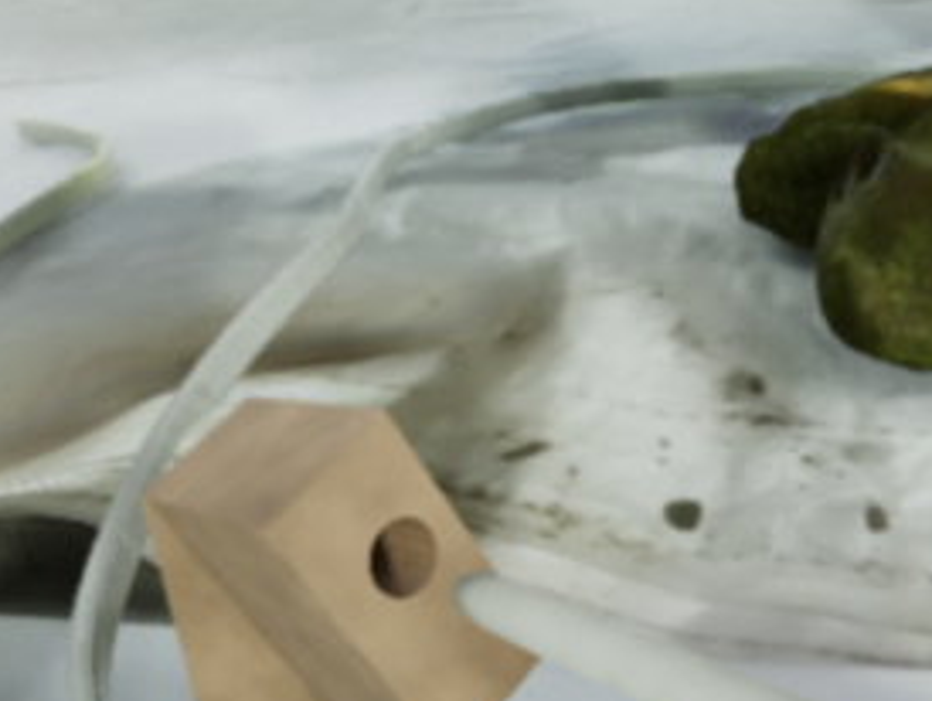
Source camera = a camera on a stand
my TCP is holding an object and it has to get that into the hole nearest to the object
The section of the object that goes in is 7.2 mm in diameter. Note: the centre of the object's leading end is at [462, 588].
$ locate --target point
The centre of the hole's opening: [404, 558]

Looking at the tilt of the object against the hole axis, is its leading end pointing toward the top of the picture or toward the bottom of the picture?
Up
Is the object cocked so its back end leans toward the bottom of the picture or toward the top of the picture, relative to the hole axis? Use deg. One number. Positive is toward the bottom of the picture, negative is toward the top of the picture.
5
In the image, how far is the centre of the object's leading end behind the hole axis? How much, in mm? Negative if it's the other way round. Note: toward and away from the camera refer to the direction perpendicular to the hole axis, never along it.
10
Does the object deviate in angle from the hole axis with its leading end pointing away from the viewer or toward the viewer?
Toward
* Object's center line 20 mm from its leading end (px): [564, 633]
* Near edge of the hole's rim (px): [370, 548]
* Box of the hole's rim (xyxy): [369, 517, 437, 598]
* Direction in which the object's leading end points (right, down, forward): [-0.61, -0.19, 0.77]
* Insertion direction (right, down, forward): [-0.61, -0.10, 0.79]
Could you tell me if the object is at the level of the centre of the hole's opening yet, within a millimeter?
Yes
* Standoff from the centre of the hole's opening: 1 mm
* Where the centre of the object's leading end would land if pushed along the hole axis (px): [458, 587]
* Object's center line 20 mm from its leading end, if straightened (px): [565, 618]
